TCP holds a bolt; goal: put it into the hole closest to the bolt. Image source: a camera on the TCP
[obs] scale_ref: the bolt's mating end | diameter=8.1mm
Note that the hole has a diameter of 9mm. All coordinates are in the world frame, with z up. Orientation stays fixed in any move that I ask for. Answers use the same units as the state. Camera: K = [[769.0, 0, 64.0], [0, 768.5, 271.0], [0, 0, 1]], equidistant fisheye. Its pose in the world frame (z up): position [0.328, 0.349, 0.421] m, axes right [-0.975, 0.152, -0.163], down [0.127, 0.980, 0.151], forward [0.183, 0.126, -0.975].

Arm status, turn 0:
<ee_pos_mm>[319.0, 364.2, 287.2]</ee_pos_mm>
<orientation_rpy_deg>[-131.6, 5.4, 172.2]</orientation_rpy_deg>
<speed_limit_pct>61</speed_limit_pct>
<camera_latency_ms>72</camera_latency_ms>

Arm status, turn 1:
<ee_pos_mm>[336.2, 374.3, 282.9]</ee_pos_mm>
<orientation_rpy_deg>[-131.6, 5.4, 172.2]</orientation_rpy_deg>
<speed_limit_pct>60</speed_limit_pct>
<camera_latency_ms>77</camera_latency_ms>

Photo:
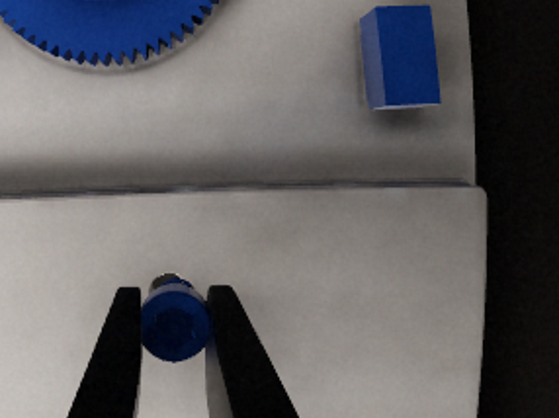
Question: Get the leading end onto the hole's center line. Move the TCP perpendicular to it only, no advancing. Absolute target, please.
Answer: [338.4, 375.6, 282.9]
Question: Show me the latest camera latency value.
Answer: 77 ms
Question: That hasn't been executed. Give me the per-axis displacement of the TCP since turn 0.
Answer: [17.2, 10.1, -4.3]
